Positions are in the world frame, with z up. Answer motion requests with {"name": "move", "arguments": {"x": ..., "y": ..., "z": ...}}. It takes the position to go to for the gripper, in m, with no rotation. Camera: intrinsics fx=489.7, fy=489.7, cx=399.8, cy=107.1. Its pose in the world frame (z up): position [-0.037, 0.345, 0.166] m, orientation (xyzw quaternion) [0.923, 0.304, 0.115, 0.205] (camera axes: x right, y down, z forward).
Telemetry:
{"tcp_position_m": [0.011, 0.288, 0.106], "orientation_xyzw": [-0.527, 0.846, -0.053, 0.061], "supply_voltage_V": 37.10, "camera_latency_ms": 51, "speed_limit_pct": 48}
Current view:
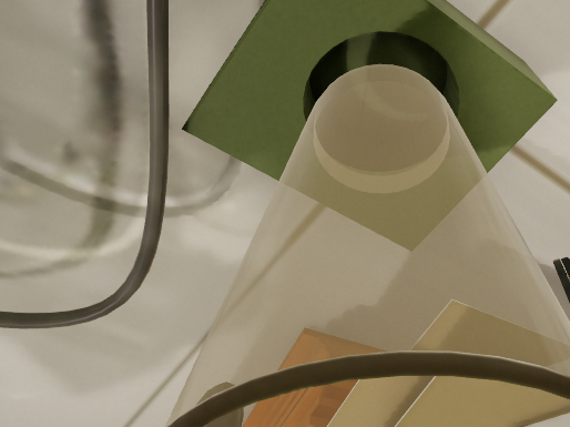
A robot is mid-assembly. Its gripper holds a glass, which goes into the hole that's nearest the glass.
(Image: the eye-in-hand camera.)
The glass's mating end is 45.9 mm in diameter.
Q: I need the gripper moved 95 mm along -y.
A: {"name": "move", "arguments": {"x": 0.011, "y": 0.193, "z": 0.106}}

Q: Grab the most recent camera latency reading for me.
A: 51 ms

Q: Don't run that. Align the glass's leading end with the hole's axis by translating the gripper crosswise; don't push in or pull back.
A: {"name": "move", "arguments": {"x": 0.010, "y": 0.291, "z": 0.106}}
